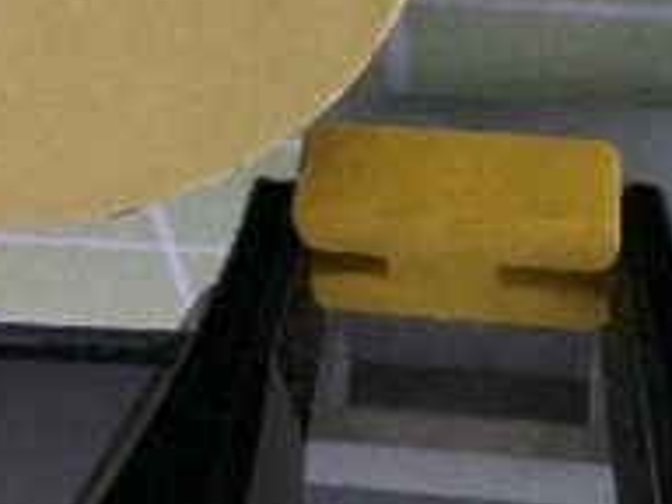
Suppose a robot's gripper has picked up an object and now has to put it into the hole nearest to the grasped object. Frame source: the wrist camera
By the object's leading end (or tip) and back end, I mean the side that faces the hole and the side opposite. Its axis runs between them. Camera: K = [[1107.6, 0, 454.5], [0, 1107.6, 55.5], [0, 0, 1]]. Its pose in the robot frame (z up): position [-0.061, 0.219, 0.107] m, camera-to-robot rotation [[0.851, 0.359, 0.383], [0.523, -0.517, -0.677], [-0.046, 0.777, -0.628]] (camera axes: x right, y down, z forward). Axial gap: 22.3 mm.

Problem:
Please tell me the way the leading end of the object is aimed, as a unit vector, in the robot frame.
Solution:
[0.55, -0.83, 0.02]

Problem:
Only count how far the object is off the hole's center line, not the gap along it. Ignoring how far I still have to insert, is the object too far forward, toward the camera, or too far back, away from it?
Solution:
It's too far back.

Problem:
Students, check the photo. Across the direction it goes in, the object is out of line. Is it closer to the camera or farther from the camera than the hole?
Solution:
Farther

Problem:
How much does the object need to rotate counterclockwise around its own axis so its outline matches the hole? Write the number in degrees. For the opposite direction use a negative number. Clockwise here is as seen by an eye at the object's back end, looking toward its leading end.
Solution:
1

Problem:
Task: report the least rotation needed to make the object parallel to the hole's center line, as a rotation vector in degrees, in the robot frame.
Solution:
[1, 1, 0]

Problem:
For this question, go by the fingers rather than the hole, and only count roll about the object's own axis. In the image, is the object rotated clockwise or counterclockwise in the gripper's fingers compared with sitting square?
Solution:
clockwise

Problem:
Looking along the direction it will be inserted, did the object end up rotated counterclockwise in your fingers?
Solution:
No

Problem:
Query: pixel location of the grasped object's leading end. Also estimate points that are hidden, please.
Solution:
(462, 278)

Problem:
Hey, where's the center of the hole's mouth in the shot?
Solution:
(464, 370)

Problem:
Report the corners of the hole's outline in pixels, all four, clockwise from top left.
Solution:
(341, 319), (596, 339), (595, 426), (327, 403)

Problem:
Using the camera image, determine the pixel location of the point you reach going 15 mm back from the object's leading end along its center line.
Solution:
(458, 210)

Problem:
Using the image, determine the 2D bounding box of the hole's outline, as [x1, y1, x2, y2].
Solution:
[327, 319, 596, 426]

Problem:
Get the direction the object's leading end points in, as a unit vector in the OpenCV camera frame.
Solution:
[0.03, 0.64, 0.76]

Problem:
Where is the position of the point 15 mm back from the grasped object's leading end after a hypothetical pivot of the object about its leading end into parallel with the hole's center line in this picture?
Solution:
(459, 213)

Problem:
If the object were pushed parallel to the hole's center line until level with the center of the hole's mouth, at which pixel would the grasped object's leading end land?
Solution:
(467, 357)
